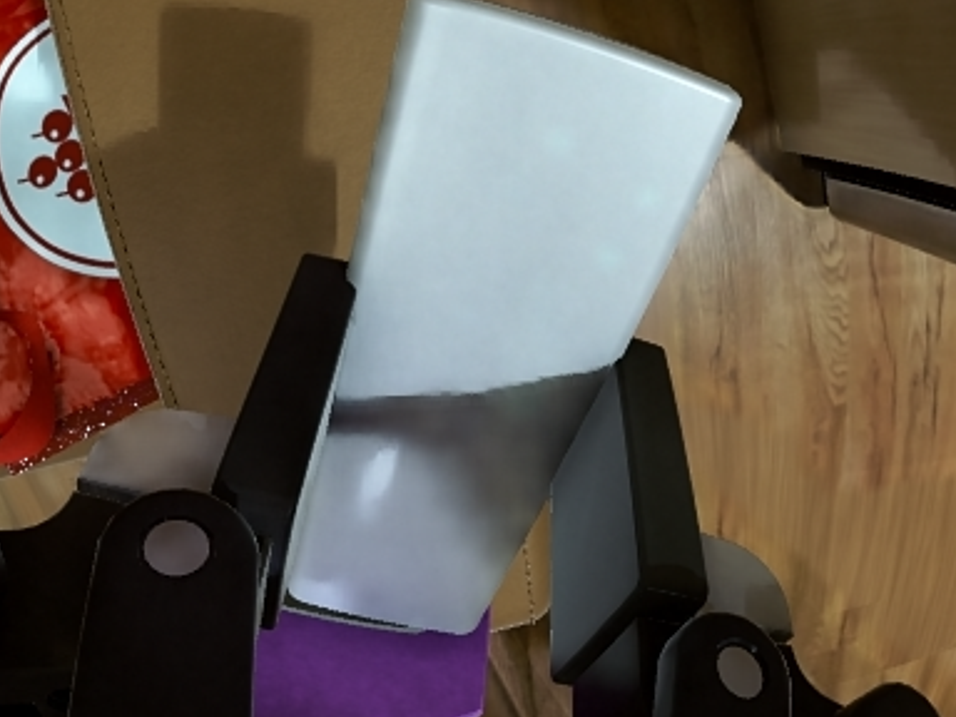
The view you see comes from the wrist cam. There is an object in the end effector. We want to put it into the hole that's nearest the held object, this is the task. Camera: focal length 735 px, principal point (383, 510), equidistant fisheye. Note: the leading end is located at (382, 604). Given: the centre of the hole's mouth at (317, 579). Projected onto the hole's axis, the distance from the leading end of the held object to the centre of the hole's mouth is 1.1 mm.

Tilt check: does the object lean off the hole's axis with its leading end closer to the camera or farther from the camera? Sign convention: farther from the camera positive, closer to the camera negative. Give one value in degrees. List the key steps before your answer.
If it were straight, the object would be seen about 29° from end-on
It's seen about 35° from end-on
Its tail end leans 35 - 29 = 6° farther from the camera, so its leading end points closer to the camera
Answer: -6
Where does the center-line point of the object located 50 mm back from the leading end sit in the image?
(466, 372)
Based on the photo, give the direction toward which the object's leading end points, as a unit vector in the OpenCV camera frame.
[-0.20, 0.64, 0.74]
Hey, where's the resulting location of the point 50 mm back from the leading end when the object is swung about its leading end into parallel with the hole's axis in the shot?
(467, 408)
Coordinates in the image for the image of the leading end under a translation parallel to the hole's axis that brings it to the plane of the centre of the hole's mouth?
(381, 607)
